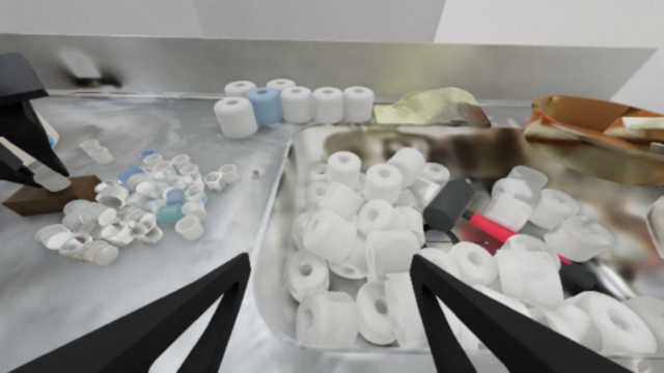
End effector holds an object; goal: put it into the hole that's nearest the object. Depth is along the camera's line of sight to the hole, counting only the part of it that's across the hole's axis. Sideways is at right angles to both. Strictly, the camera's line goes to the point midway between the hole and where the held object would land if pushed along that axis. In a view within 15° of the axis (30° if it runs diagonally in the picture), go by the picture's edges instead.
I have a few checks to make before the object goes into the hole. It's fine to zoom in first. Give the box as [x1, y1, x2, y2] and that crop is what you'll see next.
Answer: [10, 110, 120, 220]
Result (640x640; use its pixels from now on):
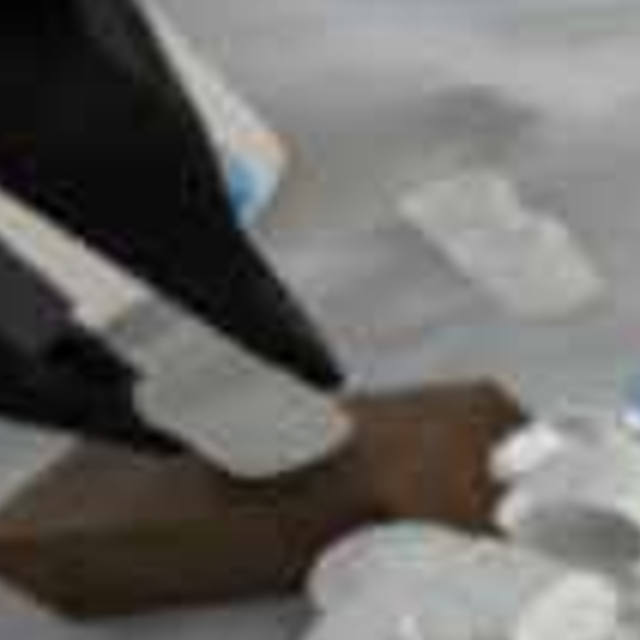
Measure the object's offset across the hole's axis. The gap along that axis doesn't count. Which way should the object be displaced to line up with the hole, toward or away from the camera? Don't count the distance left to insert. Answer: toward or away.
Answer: away
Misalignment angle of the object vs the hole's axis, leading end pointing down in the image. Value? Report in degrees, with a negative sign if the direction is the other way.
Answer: -1
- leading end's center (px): x=293, y=444
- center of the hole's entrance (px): x=285, y=450
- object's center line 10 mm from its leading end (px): x=242, y=405
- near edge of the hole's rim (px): x=306, y=467
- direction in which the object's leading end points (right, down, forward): [-0.05, 0.69, 0.72]
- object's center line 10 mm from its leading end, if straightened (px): x=242, y=403
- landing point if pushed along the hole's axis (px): x=305, y=453
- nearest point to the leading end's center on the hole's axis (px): x=272, y=440
